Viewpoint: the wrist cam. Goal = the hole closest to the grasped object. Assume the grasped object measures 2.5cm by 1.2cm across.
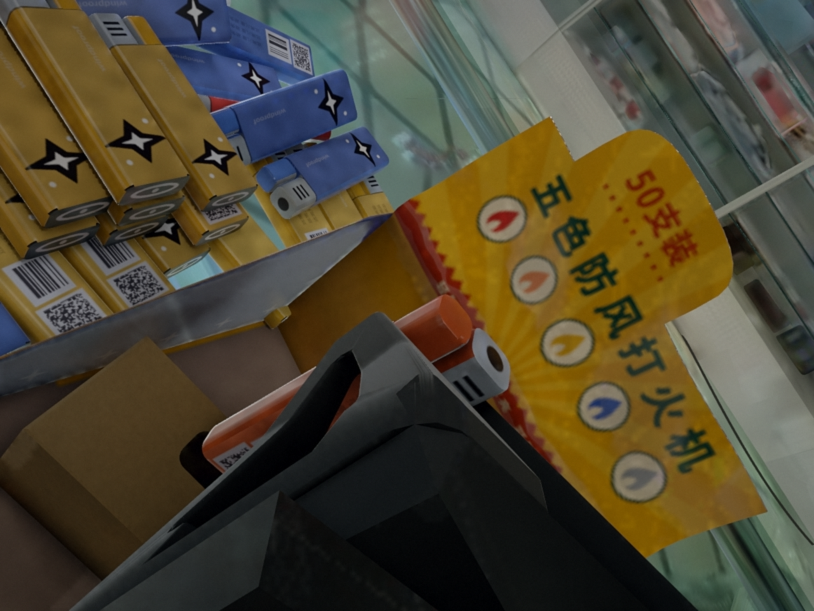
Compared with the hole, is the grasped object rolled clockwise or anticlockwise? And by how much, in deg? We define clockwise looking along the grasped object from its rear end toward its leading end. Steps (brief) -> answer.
Across its leading end, its midline runs from (206, 435) to (270, 492)
Matched to the hole, that would run from (209, 431) to (268, 497)
So it's rolled about 8° anticlockwise
Answer: Anticlockwise, 8°

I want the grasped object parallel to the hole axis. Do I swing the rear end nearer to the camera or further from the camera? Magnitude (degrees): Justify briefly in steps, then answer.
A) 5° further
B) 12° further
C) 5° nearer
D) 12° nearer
If it were straight, the grasped object would be seen about 30° from end-on
It's seen about 42° from end-on
Its rear end leans 42 - 30 = 12° further from the camera, so its leading end points nearer to the camera
Answer: D

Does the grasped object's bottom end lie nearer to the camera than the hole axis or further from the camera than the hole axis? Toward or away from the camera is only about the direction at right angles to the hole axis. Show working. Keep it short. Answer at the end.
Leading end at (239, 464), hole at (223, 474)
Gap along the axis ≈ 4.4 mm
Pushed straight in, it lands at (232, 469)
Its miss has a component of 10.6 px further from the camera
Scale that way ≈ 3.35 px/mm
Offset = 10.6 / 3.35 = 3.2 mm
Answer: Further
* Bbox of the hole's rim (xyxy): [173, 425, 268, 524]
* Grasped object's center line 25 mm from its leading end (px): (299, 433)
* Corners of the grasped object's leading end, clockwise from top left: (216, 420), (278, 476), (262, 509), (196, 452)
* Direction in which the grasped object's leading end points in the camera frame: [-0.76, 0.45, 0.48]
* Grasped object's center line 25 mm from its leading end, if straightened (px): (285, 438)
